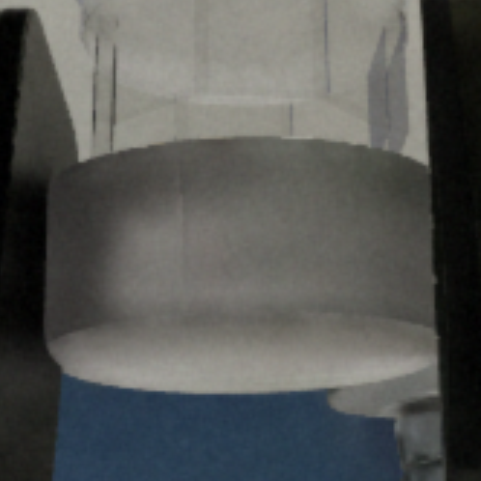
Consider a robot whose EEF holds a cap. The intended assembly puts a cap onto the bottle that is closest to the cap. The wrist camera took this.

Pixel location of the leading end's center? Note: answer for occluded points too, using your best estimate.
[241, 188]
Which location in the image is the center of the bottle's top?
[244, 150]
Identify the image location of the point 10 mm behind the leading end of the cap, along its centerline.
[245, 329]
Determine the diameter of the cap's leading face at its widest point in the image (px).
408 px
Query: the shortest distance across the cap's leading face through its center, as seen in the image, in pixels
107 px
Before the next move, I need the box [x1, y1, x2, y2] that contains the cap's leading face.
[38, 130, 446, 237]
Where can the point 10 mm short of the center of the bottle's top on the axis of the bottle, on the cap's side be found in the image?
[245, 284]
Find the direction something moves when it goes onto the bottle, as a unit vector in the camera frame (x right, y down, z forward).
[0.01, -0.83, 0.56]
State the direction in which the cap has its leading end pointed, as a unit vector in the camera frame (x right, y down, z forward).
[-0.01, -0.88, 0.47]
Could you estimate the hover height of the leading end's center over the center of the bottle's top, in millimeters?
3 mm
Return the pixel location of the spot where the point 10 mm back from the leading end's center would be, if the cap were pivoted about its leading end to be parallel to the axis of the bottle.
[242, 326]
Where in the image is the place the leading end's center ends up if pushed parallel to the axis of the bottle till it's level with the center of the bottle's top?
[240, 149]
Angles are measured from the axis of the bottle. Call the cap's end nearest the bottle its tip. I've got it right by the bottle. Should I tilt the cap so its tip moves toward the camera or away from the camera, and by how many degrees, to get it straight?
Tip away from the camera, 6°
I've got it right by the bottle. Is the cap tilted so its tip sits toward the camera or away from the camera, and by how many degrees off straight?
Tip toward the camera, 6°
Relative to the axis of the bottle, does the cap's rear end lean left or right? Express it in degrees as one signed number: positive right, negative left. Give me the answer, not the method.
1
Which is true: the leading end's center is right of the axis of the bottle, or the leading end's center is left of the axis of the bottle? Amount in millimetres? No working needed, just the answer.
0 mm
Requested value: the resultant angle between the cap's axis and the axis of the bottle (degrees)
6°
